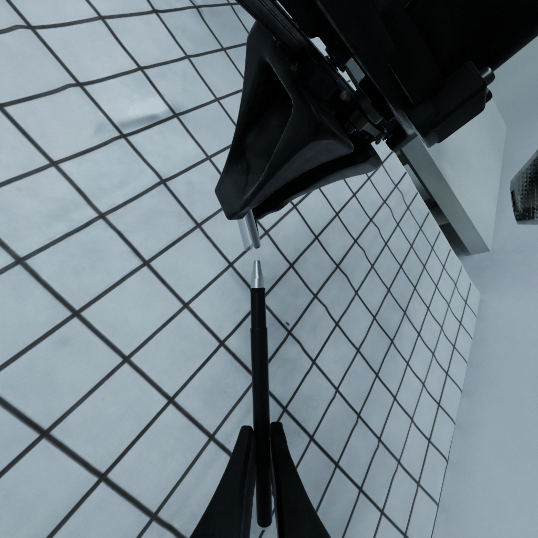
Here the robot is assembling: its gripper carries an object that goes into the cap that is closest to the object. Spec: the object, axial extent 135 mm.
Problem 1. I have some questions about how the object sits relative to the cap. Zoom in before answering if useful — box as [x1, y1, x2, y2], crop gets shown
[200, 230, 300, 330]
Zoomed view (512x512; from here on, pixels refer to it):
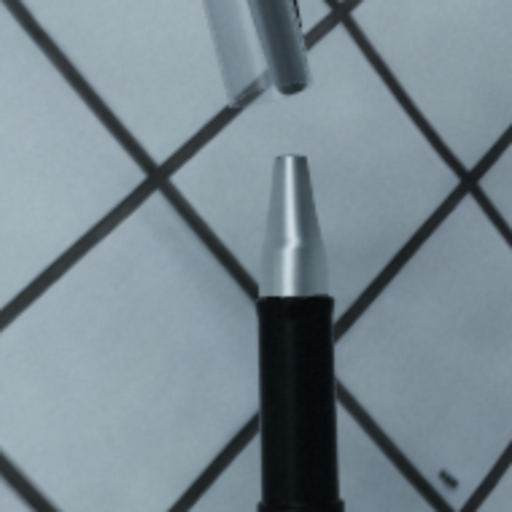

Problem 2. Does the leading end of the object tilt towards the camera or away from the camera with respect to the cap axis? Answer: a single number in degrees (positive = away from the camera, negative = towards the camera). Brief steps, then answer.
If it were straight, the object would be seen about 84° from end-on
It's seen about 83° from end-on
Its back end leans 84 - 83 = 1° towards the camera, so its leading end points away from the camera
So: +1

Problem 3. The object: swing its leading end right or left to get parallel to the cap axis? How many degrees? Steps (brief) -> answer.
Leading end at (290, 155)
30 mm back along its center line: (298, 436)
If it were straight, that would be at (360, 427)
The difference has a component of 62.4 px left
At about 9.42 px/mm, that's 62.4 / 9.42 = 6.6 mm
Its back end leans asin(6.6 / 30) = 13° that way, so its leading end points right
So: 13° left

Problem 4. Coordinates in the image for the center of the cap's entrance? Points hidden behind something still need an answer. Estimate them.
(271, 94)

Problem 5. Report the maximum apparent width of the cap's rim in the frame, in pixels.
81

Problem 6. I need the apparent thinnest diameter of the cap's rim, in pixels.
13

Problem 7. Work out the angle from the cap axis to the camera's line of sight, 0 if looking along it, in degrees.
81

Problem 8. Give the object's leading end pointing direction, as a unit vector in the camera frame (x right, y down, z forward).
[-0.03, -1.00, 0.09]

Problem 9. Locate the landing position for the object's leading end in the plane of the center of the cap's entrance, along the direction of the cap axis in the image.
(273, 90)

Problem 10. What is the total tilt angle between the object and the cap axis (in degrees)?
13
